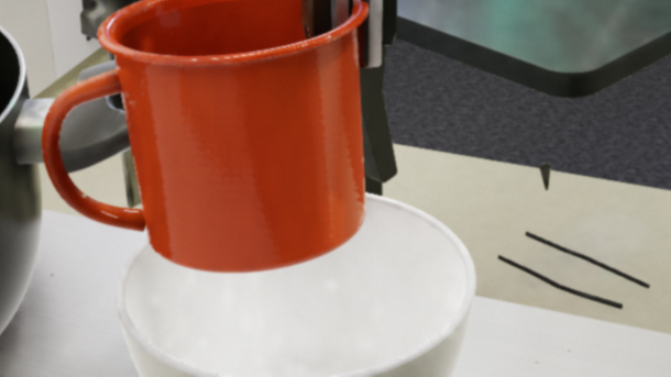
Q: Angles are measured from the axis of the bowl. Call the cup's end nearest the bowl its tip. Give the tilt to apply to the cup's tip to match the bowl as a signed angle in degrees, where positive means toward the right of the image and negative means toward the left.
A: -2.7°
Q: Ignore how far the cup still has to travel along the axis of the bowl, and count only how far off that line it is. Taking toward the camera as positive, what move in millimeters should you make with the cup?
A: 2.5 mm
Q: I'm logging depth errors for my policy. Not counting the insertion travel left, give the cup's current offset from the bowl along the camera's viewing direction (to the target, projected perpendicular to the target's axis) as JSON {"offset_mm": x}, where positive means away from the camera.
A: {"offset_mm": 2.5}
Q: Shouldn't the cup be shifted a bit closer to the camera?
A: Yes
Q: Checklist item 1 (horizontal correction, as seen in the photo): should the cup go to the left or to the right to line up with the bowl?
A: Right
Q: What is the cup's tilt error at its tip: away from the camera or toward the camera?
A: The tip is off by 6.3° toward the camera.
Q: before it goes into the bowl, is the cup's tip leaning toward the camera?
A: yes
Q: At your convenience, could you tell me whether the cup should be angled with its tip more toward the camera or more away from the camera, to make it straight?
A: Away
